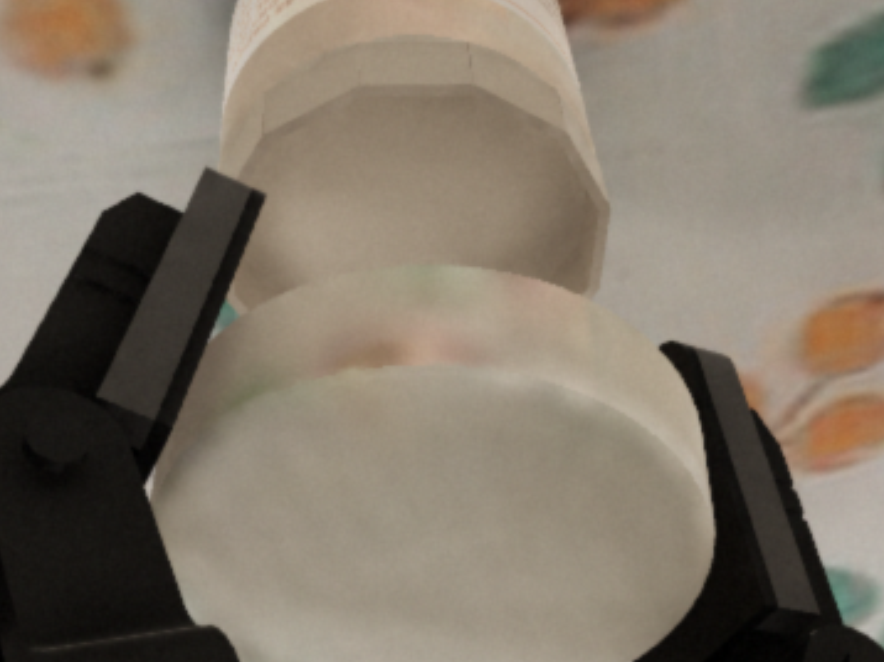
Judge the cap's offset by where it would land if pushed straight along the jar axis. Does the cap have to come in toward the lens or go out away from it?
out
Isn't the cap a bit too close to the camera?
Yes
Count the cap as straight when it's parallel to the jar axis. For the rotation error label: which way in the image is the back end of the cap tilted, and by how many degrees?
Left, 4°
